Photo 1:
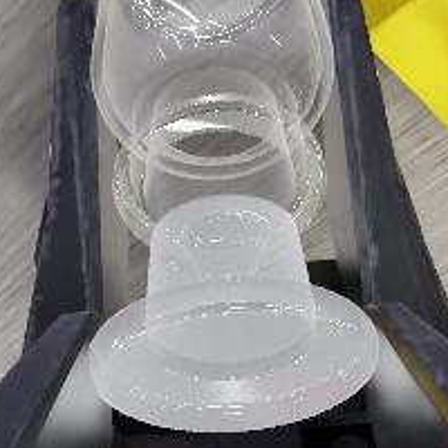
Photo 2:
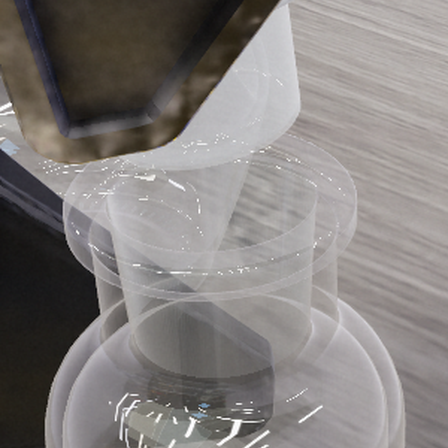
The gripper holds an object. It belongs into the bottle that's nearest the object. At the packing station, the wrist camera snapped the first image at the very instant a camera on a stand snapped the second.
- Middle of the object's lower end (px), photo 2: (205, 117)
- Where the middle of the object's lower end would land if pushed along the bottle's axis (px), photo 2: (210, 192)
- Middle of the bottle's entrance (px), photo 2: (211, 191)
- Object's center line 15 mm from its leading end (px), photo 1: (231, 329)
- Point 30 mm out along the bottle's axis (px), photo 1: (231, 350)
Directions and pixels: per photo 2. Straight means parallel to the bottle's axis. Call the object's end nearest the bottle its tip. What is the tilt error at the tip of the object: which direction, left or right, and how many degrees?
Right, 9°
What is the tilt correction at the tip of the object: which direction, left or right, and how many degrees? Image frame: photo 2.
Left, 9°
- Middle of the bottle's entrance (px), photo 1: (220, 193)
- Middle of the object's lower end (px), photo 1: (224, 239)
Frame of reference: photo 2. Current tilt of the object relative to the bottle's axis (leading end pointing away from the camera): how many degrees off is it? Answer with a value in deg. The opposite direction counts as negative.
1
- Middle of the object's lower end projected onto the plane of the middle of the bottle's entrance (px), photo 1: (221, 194)
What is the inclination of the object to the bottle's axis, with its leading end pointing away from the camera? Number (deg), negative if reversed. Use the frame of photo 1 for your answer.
-9
